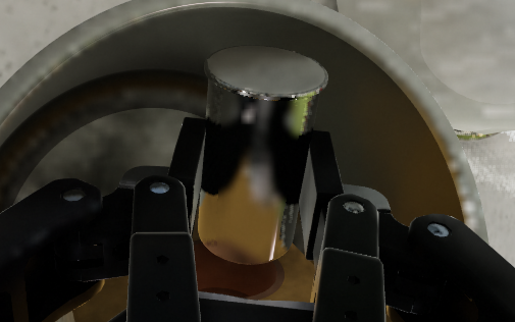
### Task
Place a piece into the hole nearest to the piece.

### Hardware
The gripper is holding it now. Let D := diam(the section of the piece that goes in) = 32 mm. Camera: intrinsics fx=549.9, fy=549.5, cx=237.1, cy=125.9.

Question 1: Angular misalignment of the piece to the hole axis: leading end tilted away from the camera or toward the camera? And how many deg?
12° away
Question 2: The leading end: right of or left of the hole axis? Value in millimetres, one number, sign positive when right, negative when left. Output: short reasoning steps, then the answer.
Leading end at [245, 232], hole at [226, 267]
Gap along the axis ≈ 8.9 mm
Pushed straight in, it lands at [242, 255]
Its miss has a component of 14.4 px right
Scale that way ≈ 3.01 px/mm
Offset = 14.4 / 3.01 = 4.8 mm
Answer: 4.8
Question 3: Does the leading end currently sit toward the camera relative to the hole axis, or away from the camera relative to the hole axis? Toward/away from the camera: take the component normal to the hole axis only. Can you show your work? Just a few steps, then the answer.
Leading end at [245, 232], hole at [226, 267]
Gap along the axis ≈ 8.9 mm
Pushed straight in, it lands at [242, 255]
Its miss has a component of 13.4 px away from the camera
Scale that way ≈ 1.6 px/mm
Offset = 13.4 / 1.6 = 8.4 mm
Answer: Away
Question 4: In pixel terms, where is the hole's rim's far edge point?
[230, 242]
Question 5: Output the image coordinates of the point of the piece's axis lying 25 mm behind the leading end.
[253, 170]
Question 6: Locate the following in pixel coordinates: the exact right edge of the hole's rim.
[277, 273]
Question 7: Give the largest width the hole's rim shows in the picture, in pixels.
102
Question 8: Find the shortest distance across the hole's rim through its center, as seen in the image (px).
56
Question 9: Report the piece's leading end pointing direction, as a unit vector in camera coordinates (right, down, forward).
[-0.09, 0.87, 0.49]
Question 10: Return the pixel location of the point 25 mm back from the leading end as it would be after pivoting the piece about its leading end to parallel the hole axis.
[254, 163]
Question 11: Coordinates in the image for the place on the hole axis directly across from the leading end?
[229, 243]
